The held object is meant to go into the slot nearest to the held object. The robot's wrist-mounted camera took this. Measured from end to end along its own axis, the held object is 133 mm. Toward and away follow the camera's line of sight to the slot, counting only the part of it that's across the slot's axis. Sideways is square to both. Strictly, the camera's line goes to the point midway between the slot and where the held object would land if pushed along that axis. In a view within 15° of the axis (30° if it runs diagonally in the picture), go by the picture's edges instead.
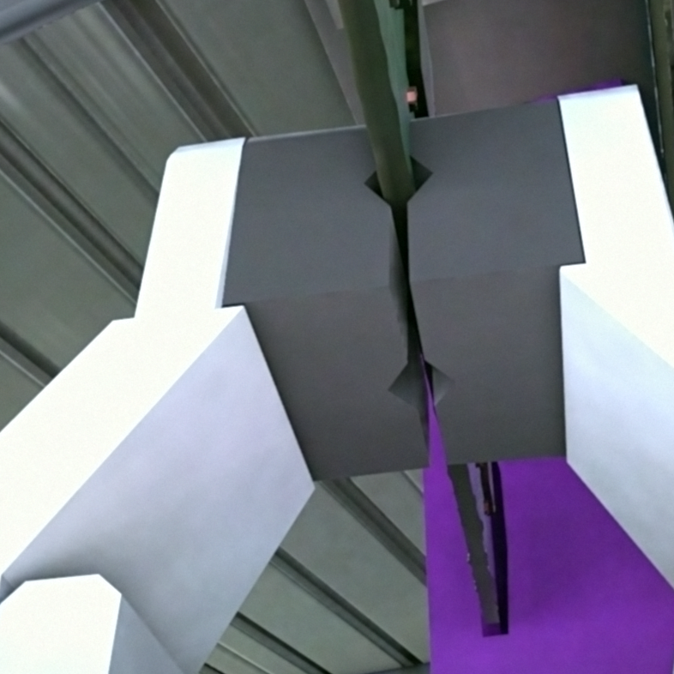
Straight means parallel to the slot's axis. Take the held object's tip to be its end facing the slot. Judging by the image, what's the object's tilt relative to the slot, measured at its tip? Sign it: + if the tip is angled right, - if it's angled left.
-6°

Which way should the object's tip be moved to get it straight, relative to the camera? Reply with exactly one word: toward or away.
toward
